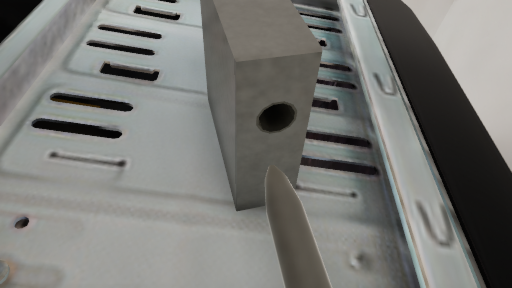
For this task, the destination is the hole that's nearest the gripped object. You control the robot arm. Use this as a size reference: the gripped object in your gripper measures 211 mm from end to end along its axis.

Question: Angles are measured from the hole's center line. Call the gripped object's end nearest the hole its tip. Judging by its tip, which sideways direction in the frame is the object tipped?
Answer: Right
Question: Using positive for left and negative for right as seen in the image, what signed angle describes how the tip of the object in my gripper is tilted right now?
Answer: -1.8°
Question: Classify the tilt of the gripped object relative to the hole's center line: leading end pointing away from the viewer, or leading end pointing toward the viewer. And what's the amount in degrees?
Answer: Away, 10.5°
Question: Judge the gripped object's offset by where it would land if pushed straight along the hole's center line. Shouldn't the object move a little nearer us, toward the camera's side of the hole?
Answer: No
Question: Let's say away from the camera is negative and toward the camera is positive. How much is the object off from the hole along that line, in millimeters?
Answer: +5 mm
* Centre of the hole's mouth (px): (276, 118)
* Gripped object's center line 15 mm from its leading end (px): (294, 243)
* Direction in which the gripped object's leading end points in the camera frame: [-0.16, -0.61, 0.77]
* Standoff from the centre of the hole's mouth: 14 mm
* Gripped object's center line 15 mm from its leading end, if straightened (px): (302, 251)
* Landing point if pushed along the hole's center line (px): (250, 109)
